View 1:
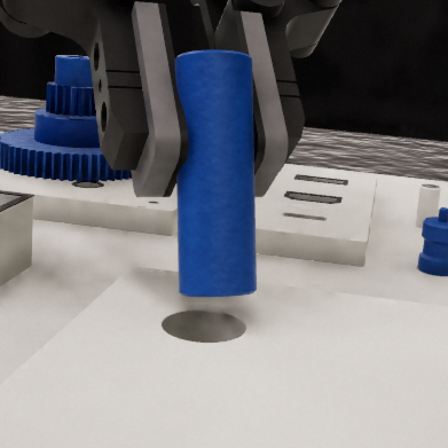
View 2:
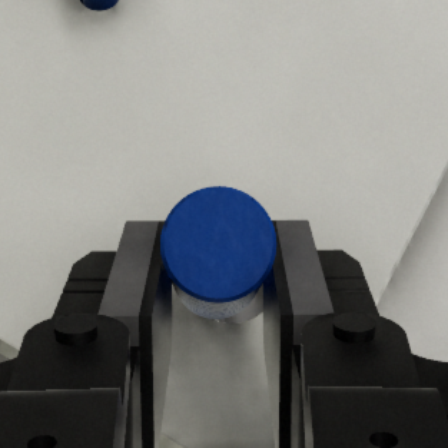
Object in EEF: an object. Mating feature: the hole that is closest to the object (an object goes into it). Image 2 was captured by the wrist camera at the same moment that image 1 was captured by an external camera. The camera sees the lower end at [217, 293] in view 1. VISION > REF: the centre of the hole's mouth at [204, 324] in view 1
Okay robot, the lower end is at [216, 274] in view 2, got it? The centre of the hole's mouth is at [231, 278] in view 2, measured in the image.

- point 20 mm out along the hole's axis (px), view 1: [211, 229]
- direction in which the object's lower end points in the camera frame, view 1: [0.02, 1.00, -0.05]
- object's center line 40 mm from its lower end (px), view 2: [218, 250]
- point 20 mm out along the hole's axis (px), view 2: [233, 237]
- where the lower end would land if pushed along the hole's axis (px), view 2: [216, 286]
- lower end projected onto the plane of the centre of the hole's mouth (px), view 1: [215, 321]
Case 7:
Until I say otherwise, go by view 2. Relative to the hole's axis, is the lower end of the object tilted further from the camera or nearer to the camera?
further
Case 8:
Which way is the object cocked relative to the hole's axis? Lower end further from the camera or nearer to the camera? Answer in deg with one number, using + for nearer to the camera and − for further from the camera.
-16
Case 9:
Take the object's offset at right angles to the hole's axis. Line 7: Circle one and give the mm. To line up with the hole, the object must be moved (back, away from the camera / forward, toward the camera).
Back, away from the camera, 2 mm
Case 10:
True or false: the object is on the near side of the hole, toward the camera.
True
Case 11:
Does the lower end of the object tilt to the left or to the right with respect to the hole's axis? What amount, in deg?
left, 1 degree
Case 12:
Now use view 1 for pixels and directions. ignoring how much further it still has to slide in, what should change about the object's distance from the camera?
make it closer
